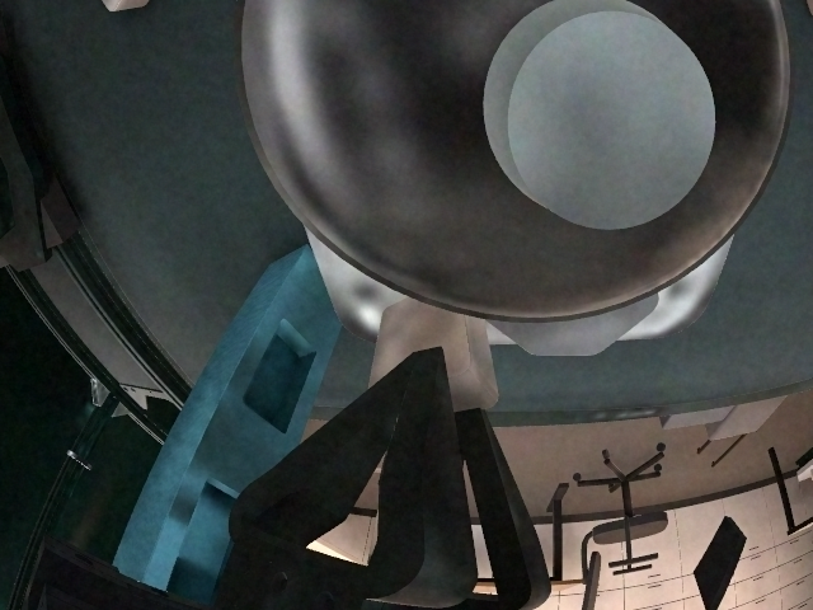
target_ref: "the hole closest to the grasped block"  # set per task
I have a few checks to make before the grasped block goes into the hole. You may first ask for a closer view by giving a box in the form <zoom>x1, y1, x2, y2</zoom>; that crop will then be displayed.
<zoom>170, 150, 580, 560</zoom>
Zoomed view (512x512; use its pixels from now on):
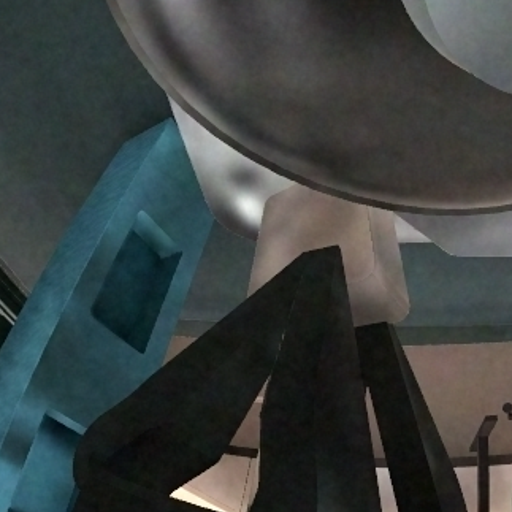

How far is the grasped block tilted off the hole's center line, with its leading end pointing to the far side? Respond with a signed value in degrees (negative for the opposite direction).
0

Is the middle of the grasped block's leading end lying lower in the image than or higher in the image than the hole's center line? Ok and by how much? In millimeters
7 mm lower

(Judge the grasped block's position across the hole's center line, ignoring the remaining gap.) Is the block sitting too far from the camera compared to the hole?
Yes

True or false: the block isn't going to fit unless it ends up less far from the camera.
True

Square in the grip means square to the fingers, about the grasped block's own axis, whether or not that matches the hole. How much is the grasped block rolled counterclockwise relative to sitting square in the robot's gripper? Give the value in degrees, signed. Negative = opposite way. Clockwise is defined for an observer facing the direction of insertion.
1

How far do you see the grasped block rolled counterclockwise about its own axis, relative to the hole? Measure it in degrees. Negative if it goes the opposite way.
2

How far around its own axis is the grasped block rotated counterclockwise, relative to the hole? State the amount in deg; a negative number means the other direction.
2
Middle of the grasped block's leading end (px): [275, 266]
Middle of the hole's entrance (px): [140, 279]
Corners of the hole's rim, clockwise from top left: [141, 207], [183, 251], [143, 355], [88, 313]
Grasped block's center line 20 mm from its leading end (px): [333, 247]
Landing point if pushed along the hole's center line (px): [170, 291]
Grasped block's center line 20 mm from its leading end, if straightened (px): [335, 251]
